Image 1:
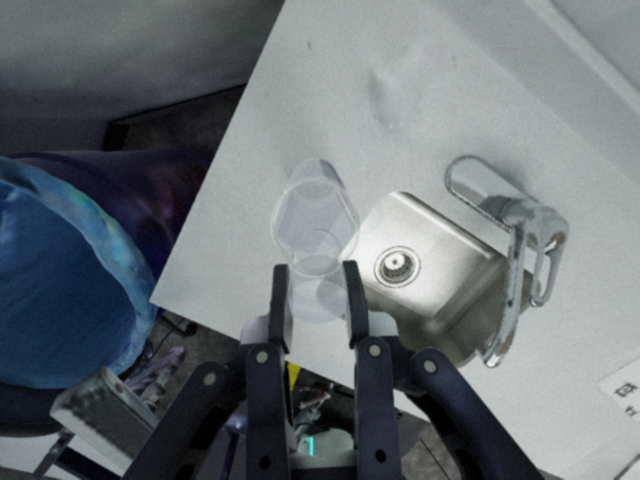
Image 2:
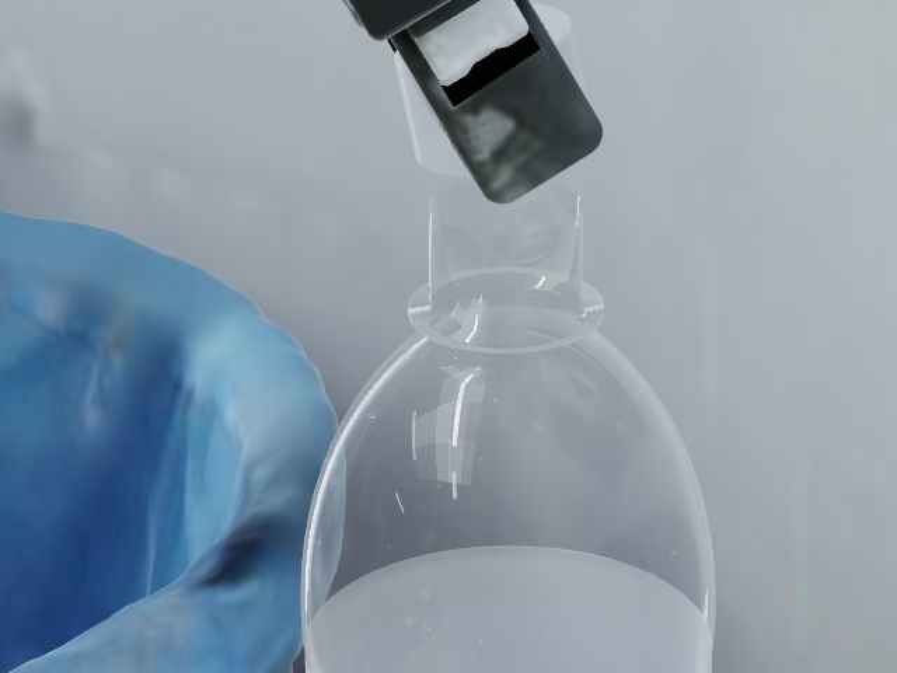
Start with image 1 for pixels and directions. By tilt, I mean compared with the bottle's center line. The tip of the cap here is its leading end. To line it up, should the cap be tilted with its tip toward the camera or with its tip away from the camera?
Tilt it 11° with its tip away from the camera.
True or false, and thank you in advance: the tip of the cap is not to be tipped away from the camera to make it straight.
False
